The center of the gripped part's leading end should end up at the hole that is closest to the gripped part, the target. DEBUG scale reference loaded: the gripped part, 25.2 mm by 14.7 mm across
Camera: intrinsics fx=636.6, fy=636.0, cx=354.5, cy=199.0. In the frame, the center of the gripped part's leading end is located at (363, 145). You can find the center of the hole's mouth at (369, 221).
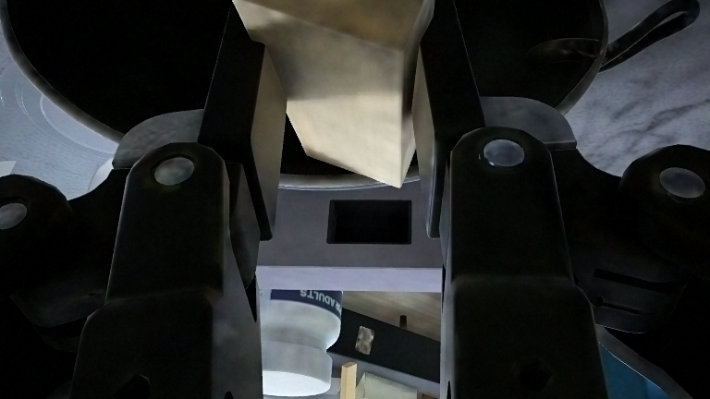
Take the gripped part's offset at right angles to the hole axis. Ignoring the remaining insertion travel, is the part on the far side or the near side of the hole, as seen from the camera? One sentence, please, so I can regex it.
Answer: It is on the near side.
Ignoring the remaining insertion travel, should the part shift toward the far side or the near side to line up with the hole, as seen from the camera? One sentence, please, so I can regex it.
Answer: It should shift toward the far side.
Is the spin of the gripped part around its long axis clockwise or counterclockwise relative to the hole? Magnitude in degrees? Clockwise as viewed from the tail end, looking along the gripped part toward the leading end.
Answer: Clockwise, 19°
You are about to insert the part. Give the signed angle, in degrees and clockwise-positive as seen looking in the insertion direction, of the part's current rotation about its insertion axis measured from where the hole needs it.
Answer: +19°
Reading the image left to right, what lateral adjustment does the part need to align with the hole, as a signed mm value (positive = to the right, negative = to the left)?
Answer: -0.8 mm
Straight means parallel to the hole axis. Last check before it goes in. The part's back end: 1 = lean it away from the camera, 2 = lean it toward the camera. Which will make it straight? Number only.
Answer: 1
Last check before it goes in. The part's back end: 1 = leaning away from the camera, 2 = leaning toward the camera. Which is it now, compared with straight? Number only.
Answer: 2
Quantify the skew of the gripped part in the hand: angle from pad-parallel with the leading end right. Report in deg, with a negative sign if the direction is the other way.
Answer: 2
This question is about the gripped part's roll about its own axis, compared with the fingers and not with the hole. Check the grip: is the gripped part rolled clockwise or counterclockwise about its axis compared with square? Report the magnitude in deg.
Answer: Clockwise, 23°
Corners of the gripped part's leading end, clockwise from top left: (327, 103), (421, 135), (400, 189), (305, 155)
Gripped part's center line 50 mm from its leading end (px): (347, 57)
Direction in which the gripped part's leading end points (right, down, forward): [0.07, 0.22, 0.97]
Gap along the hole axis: 62.4 mm
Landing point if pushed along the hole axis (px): (375, 252)
